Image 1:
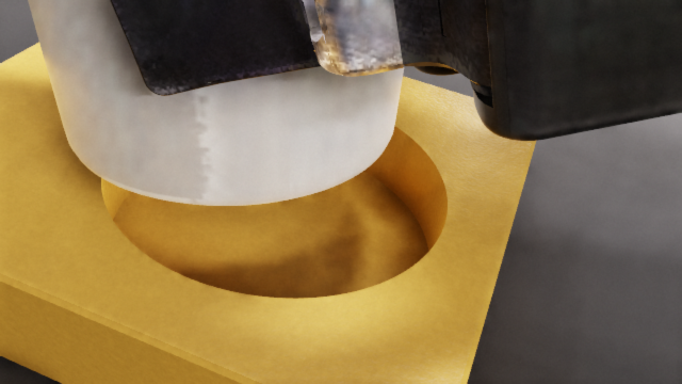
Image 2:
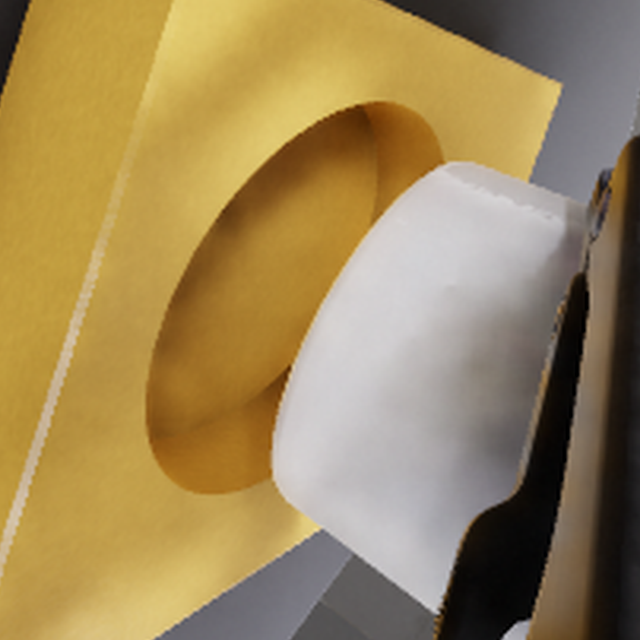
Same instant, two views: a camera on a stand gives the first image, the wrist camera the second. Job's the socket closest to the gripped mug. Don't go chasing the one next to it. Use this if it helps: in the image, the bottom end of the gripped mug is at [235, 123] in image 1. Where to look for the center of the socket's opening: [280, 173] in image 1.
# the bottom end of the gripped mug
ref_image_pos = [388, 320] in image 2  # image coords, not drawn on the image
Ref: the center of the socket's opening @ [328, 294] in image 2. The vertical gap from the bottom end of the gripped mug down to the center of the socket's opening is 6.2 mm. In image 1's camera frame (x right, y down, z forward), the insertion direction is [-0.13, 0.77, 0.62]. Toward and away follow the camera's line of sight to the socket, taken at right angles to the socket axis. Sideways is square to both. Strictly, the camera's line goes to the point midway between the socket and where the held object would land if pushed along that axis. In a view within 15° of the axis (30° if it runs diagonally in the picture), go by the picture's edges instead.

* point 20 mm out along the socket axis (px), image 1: [287, 96]
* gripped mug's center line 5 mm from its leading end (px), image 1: [234, 103]
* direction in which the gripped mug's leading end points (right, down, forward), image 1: [-0.04, 0.83, 0.56]
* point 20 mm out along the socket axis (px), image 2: [418, 343]
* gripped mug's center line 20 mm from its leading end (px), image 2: [477, 368]
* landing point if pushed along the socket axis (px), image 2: [363, 306]
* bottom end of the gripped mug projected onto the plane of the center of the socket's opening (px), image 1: [234, 145]
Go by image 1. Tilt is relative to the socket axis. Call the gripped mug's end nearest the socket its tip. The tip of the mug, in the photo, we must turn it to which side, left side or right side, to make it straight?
left
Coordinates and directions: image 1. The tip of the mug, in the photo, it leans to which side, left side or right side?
right
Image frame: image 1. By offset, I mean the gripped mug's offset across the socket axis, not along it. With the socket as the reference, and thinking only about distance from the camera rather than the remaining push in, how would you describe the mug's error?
Further from the camera than the target
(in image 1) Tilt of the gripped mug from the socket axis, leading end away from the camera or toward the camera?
toward
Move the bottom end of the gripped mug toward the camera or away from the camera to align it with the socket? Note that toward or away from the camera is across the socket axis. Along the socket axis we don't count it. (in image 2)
toward
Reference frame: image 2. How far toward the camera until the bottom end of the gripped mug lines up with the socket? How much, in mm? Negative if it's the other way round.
14.3
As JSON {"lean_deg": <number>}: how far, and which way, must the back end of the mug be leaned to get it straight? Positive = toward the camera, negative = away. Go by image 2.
{"lean_deg": 7}
